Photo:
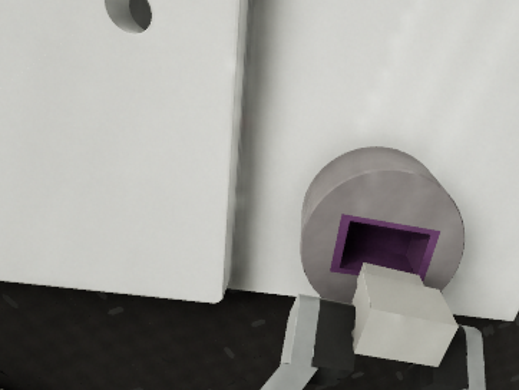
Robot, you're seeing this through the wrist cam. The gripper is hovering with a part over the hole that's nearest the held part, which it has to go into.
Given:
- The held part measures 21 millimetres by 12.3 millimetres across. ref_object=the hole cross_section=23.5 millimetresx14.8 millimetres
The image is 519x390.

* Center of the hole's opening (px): (384, 251)
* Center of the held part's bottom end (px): (387, 281)
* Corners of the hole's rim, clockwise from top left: (349, 220), (430, 234), (416, 278), (339, 268)
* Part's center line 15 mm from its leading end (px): (397, 312)
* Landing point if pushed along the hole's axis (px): (383, 268)
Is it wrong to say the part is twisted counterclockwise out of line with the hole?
Yes
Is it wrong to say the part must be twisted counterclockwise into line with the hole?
No
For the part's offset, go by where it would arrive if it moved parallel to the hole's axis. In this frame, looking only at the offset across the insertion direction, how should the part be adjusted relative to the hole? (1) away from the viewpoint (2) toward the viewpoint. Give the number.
2
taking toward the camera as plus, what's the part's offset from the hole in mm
-5.2 mm
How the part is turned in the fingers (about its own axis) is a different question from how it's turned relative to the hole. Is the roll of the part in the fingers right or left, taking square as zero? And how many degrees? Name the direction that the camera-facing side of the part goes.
1° right
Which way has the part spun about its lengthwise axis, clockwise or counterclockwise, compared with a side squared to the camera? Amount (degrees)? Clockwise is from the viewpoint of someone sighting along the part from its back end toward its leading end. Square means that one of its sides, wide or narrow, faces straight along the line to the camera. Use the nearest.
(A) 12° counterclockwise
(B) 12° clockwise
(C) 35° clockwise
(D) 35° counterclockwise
C
